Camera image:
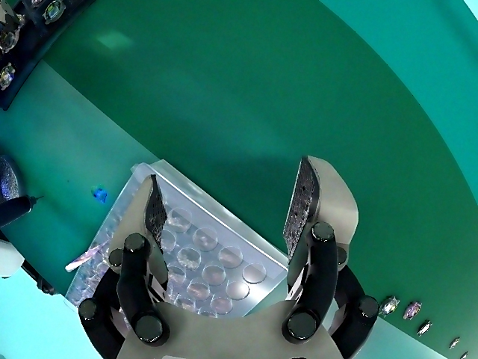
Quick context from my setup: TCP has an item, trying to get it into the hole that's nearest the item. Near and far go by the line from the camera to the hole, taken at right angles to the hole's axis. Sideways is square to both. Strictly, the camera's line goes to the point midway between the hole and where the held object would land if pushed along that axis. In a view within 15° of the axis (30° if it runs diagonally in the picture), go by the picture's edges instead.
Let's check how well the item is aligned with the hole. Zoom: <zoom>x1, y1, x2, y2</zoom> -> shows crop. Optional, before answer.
<zoom>0, 0, 100, 100</zoom>
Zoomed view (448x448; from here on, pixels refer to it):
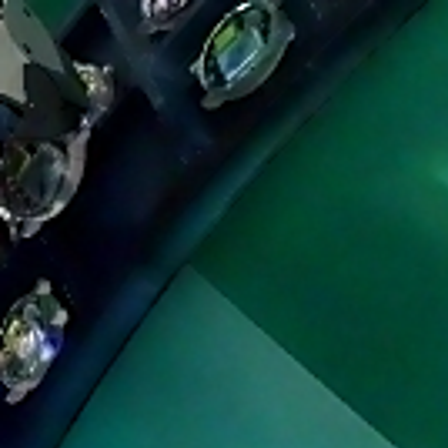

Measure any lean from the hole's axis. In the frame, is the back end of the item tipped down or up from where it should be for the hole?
down

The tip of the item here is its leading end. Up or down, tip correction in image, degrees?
Down 10°

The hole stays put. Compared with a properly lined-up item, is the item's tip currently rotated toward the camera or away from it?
The tip is rotated 17° away from the camera.

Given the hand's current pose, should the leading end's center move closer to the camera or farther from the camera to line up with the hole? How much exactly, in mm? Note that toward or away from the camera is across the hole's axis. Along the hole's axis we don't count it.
Can't tell exactly from this view: somewhere between 6 mm closer and 5 mm farther. A closer look or another angle would help.
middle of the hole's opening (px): (109, 189)
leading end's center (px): (49, 167)
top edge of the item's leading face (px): (67, 116)
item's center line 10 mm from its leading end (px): (32, 166)
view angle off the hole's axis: 53°
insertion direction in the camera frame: [-0.03, -0.18, 0.98]
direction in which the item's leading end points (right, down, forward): [-0.20, -0.45, 0.87]
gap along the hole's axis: 32 mm
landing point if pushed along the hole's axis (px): (109, 189)
